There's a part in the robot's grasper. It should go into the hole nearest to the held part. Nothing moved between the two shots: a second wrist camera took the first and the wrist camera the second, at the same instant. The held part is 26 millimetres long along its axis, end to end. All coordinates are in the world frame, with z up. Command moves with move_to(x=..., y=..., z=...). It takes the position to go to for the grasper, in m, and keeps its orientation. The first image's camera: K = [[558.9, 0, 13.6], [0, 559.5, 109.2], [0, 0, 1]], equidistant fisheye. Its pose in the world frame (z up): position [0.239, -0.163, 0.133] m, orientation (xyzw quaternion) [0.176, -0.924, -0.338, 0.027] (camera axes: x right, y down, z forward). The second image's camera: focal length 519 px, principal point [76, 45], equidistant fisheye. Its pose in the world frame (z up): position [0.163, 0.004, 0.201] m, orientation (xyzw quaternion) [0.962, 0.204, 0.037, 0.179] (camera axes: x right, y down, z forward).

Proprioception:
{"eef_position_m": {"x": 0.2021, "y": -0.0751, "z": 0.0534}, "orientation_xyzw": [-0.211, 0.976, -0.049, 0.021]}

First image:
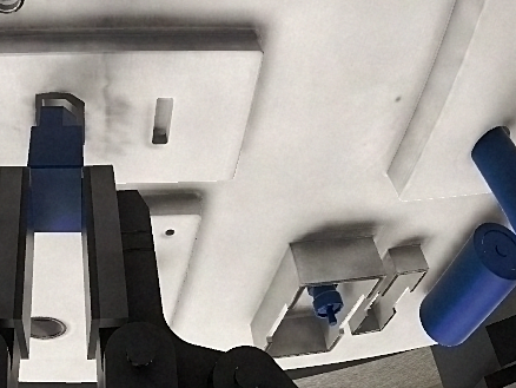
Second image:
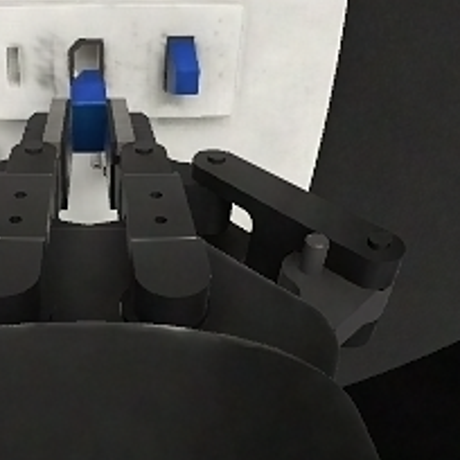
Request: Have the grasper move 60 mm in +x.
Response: move_to(x=0.2621, y=-0.0751, z=0.0534)
